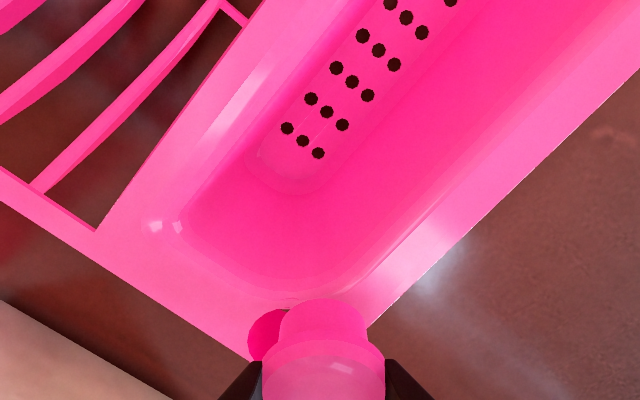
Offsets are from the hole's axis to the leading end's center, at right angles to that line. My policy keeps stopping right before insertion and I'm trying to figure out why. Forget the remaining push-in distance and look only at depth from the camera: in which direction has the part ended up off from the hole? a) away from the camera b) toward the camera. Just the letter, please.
b

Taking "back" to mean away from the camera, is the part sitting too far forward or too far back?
too far forward

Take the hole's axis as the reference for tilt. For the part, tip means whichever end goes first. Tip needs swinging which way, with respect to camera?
Away from the camera.

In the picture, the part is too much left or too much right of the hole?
Too much right

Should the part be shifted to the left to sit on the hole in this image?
Yes

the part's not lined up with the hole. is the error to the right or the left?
to the right
